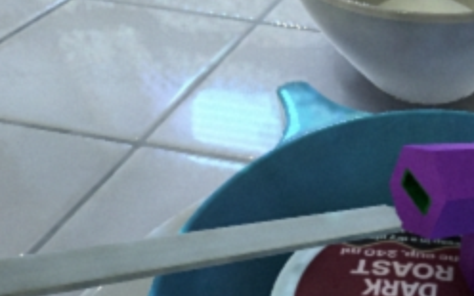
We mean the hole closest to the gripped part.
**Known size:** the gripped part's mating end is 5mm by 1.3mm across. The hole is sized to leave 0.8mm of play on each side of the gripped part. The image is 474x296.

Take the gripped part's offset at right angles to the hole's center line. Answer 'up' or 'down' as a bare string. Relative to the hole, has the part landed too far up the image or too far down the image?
down
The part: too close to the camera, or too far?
Too close
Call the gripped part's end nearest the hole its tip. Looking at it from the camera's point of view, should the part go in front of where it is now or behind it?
behind
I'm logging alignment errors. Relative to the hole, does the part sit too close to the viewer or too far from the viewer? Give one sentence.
It sits too close to the viewer.
